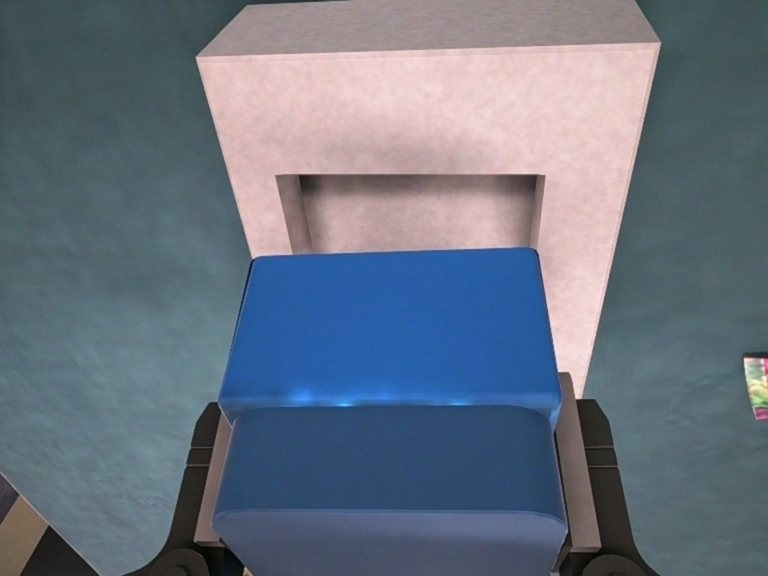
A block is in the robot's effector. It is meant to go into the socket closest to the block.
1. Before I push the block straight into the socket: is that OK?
No. Tilt the block's back end 6° to the left and 7° toward the viewer, pivoting on its leading end. Then guide it straight in.

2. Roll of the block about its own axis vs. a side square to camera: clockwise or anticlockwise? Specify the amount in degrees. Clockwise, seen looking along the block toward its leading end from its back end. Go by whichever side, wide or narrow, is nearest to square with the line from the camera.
anticlockwise, 5°
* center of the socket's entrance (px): [411, 278]
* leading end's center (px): [400, 336]
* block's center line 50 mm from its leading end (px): [395, 534]
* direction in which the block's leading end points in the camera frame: [0.04, -0.75, 0.66]
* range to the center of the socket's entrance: 17.1 cm
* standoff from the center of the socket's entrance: 24 mm
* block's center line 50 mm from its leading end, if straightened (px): [373, 519]
